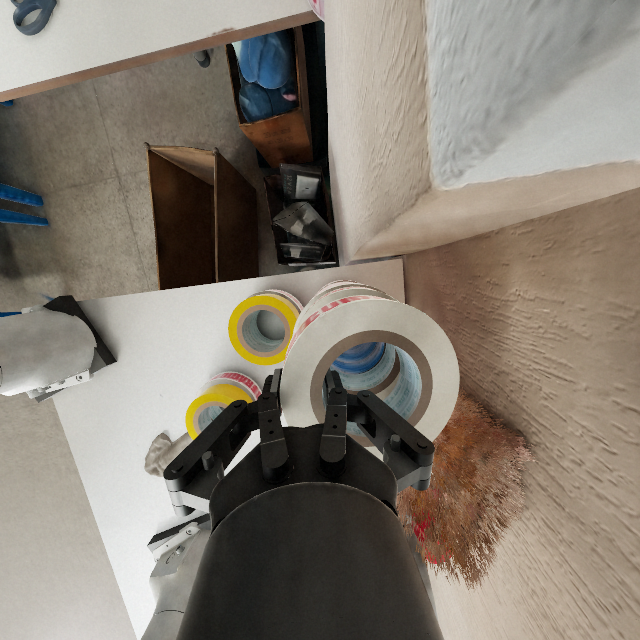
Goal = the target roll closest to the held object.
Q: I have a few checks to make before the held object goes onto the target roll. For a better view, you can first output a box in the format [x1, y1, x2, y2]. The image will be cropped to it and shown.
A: [220, 180, 510, 470]
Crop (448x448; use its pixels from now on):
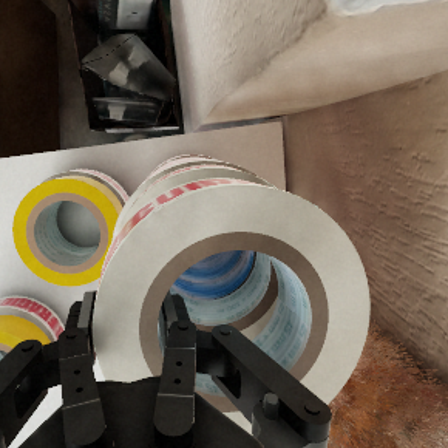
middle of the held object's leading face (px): (215, 294)
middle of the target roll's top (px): (211, 271)
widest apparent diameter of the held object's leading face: 232 px
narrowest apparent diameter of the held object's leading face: 215 px
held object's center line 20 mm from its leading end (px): (224, 308)
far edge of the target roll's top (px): (239, 362)
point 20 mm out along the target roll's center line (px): (215, 282)
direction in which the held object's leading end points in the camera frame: [-0.08, -0.18, 0.98]
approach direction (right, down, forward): [0.05, -0.18, 0.98]

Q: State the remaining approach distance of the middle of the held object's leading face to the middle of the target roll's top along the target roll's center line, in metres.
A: Can't tell exactly at this size: roughly 0.0160 to 0.0430 m. A closer look would settle it.
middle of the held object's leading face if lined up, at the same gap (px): (216, 287)
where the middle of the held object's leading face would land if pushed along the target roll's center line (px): (210, 277)

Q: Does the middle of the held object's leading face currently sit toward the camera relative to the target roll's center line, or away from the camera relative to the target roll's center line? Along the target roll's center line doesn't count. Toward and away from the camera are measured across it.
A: away

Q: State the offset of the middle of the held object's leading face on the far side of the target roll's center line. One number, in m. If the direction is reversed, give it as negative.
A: 0.0042

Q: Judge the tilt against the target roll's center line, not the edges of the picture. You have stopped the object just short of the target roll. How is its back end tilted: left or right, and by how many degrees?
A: Right, 7.2°
